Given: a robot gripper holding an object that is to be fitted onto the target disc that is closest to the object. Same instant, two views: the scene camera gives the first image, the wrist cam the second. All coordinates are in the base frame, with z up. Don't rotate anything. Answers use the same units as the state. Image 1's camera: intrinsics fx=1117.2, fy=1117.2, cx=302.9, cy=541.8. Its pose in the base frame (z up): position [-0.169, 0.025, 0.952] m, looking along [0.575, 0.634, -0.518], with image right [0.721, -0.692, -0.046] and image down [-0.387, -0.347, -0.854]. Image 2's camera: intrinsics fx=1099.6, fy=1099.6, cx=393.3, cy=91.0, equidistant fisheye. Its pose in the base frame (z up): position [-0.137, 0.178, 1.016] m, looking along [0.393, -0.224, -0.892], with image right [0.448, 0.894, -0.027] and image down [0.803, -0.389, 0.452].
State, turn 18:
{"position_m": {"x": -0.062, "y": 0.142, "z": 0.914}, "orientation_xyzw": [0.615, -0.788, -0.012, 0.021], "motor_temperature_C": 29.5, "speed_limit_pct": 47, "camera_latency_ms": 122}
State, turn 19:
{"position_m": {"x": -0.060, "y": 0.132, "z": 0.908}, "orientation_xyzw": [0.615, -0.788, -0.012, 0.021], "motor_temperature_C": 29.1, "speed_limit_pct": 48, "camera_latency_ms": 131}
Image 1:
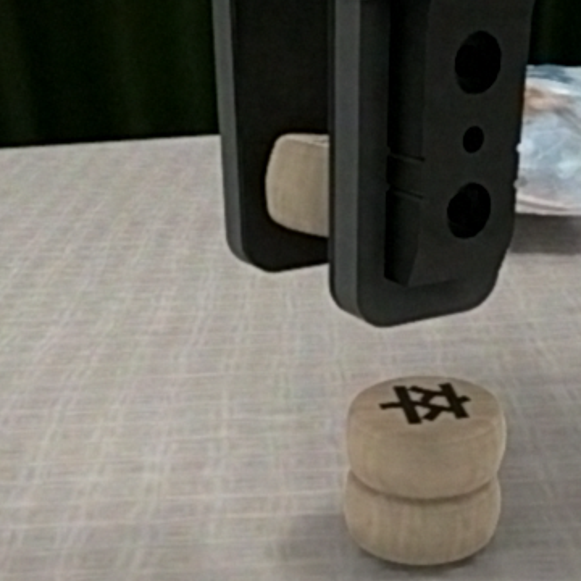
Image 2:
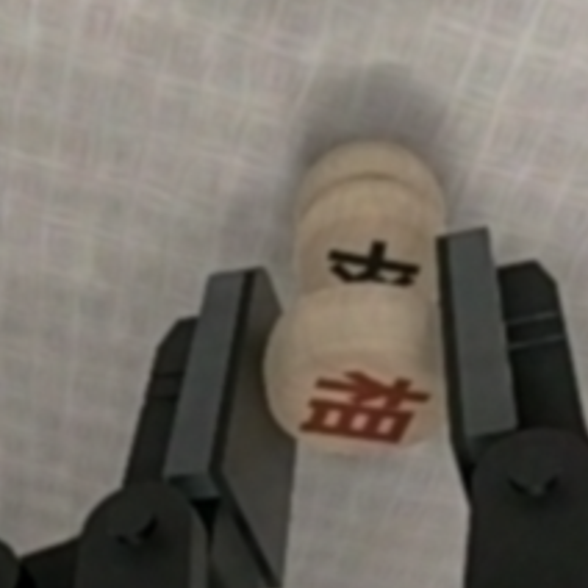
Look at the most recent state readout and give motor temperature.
29.1 C

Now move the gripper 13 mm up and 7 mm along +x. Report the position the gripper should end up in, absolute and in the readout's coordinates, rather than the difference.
{"x": -0.053, "y": 0.132, "z": 0.921}

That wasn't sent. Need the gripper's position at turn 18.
{"x": -0.062, "y": 0.142, "z": 0.914}

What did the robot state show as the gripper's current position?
{"x": -0.060, "y": 0.132, "z": 0.908}

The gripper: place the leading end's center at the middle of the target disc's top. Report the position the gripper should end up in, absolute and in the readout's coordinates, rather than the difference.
{"x": -0.051, "y": 0.127, "z": 0.880}
